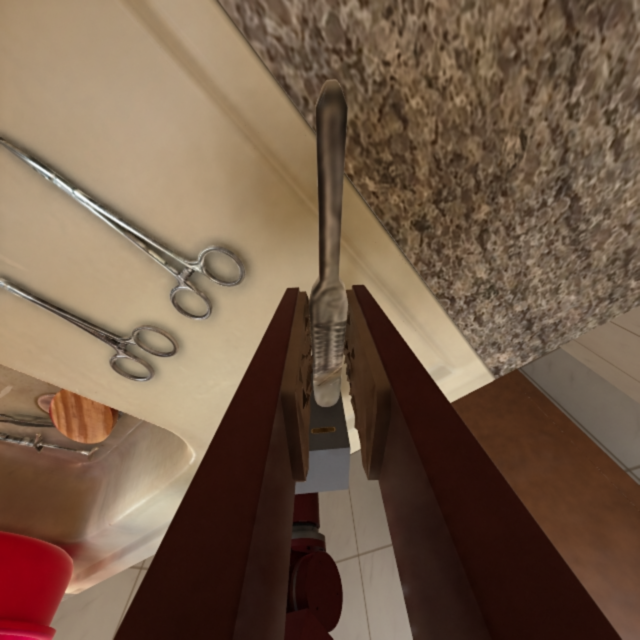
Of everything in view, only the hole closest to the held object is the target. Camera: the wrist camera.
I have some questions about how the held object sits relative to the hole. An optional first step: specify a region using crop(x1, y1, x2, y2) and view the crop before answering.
crop(240, 320, 380, 460)
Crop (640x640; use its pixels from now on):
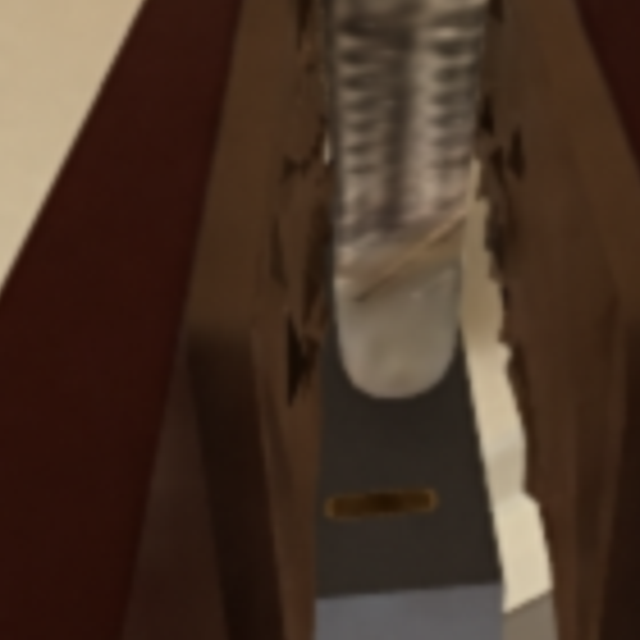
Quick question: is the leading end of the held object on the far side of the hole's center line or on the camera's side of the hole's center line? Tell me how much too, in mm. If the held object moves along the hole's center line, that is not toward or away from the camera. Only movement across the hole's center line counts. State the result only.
3.4 mm to the far side
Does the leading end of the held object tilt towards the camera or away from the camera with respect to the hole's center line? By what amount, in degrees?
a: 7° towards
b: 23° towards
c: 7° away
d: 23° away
d
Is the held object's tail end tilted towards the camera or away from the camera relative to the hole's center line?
Towards
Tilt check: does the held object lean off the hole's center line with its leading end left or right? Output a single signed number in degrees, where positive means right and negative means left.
-1
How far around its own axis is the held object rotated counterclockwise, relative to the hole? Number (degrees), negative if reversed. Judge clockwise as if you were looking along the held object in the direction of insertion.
-1
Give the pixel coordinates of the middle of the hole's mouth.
(381, 503)
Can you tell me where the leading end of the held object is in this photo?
(396, 391)
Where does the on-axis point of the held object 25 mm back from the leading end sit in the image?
(398, 333)
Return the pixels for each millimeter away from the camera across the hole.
7.1
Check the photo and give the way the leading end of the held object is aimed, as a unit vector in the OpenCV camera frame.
[0.02, 0.55, 0.83]
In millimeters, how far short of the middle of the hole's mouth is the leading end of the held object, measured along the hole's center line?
19.0 mm
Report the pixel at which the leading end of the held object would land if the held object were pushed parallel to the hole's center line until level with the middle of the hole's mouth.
(400, 478)
